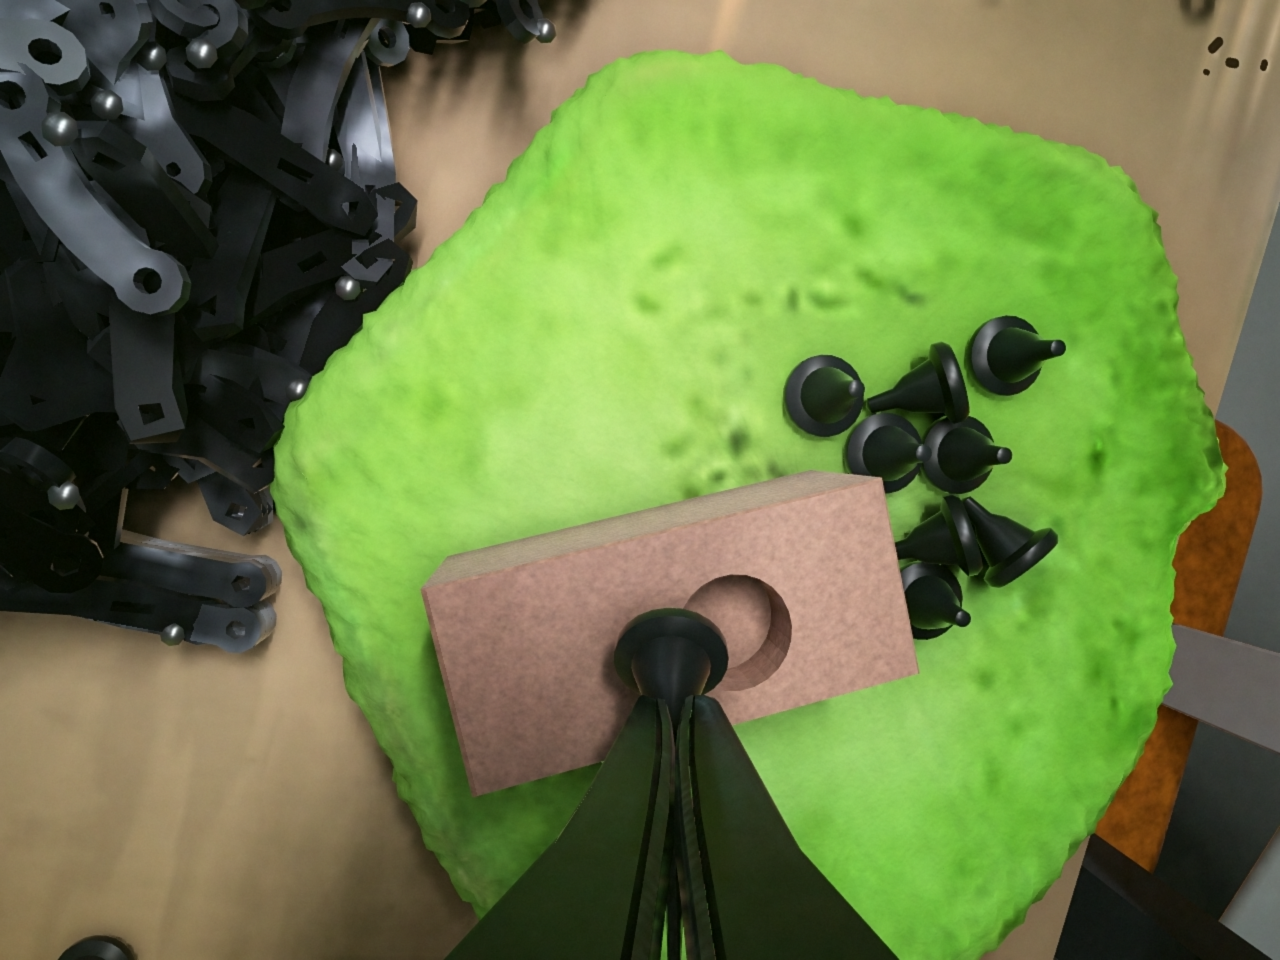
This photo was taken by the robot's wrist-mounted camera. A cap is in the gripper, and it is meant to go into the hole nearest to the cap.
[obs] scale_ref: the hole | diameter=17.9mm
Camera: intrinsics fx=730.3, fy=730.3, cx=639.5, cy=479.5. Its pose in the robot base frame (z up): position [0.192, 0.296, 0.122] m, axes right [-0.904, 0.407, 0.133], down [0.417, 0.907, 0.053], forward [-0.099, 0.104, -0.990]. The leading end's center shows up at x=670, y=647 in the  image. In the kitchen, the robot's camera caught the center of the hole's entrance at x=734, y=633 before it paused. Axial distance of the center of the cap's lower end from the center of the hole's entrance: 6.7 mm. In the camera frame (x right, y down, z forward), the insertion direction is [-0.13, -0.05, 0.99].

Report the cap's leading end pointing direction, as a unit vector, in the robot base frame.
[-0.32, -0.34, -0.88]
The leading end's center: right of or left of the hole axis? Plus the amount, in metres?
Left, 0.0110 m
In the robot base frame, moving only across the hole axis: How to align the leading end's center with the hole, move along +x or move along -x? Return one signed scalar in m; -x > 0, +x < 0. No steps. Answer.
0.0100
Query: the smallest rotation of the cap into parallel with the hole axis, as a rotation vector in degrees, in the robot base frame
[20, -19, 0]
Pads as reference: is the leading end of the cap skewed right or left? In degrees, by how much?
0°
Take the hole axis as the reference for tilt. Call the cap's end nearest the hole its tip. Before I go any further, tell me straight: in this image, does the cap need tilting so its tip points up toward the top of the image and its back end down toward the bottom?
No
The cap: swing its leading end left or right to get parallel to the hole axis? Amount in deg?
Left, 9°
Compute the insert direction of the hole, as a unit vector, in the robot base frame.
[0.00, 0.00, -1.00]
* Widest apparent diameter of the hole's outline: 119 px
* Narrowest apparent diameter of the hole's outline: 113 px
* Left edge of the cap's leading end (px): x=614, y=643
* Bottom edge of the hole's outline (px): x=734, y=691
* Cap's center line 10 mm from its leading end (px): x=670, y=700
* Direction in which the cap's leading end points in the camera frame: [0.04, -0.49, 0.87]
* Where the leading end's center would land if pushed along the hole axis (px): x=663, y=634
